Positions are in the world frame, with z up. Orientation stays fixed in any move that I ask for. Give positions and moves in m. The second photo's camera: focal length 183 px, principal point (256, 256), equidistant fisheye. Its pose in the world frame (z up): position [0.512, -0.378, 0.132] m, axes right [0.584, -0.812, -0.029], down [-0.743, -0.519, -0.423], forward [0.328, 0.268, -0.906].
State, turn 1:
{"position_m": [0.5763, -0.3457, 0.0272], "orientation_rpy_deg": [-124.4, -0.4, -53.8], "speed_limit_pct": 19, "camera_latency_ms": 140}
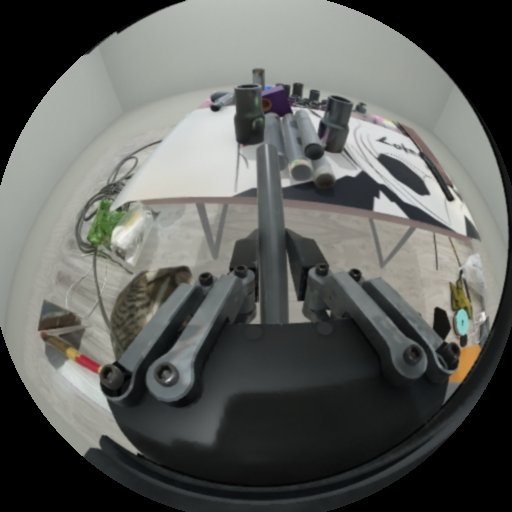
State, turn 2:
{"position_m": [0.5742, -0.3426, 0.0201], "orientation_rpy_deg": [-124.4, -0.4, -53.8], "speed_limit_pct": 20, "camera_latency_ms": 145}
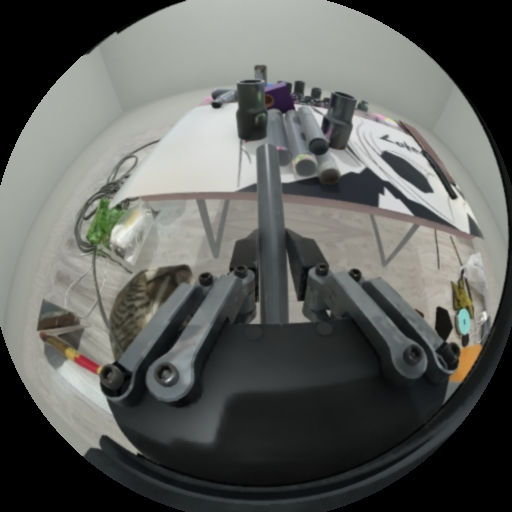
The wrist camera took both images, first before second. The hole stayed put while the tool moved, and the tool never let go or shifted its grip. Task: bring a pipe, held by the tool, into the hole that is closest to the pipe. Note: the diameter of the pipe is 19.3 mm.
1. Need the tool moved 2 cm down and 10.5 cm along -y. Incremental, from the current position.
[0.0000, -0.1050, -0.0200]

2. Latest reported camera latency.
145 ms

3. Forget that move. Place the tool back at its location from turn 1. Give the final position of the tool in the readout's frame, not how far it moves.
[0.5763, -0.3457, 0.0272]
